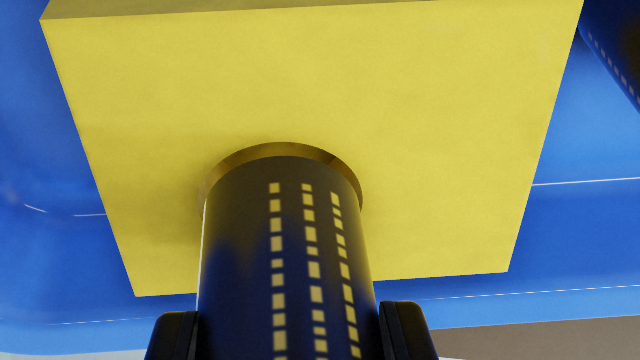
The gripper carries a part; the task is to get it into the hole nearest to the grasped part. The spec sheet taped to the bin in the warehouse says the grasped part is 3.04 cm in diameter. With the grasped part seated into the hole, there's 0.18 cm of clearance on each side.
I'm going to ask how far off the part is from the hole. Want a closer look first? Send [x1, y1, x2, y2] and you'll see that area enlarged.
[110, 20, 450, 360]
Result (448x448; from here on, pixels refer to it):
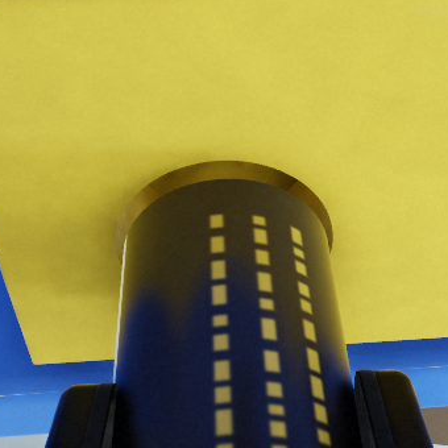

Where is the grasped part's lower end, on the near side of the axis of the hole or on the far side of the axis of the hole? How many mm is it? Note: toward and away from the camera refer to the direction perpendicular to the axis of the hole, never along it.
3 mm to the near side

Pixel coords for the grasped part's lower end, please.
(226, 251)

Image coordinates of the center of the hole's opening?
(225, 245)

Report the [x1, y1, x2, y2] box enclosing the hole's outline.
[116, 160, 332, 316]

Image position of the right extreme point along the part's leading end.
(327, 247)

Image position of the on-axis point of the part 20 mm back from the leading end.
(231, 359)

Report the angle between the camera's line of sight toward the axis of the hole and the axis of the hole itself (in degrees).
44

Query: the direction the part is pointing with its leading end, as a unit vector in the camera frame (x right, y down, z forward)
[-0.08, -0.67, 0.73]

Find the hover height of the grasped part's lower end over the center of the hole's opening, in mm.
5

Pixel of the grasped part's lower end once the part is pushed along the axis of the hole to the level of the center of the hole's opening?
(225, 230)

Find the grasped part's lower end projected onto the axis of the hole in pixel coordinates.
(226, 266)

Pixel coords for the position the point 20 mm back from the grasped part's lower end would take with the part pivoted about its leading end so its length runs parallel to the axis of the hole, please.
(230, 358)
